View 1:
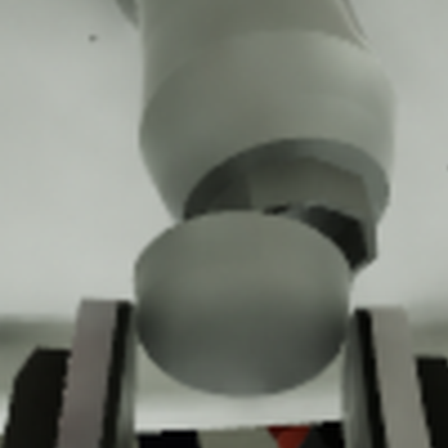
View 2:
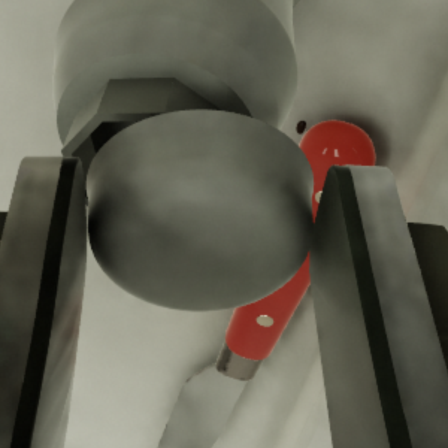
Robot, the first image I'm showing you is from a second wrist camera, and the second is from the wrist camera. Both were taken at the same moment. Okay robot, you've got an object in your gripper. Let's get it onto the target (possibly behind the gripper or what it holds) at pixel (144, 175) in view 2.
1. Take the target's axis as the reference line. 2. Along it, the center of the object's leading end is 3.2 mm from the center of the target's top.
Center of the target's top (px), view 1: [297, 254]
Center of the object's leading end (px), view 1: [242, 287]
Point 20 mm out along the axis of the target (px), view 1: [326, 378]
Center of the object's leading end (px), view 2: [199, 190]
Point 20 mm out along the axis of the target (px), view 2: [109, 299]
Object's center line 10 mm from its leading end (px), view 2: [200, 256]
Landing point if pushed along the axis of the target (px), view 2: [203, 173]
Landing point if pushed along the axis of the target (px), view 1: [239, 269]

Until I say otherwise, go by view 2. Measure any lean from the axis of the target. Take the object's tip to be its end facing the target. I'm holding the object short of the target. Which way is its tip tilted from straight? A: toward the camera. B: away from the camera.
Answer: A

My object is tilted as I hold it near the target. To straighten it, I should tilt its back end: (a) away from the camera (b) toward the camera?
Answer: b

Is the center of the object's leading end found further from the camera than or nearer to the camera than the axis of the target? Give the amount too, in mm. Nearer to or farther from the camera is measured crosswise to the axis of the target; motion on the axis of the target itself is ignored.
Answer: Nearer, 3.2 mm

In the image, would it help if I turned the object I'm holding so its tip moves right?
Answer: Yes

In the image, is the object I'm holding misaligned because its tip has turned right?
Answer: No
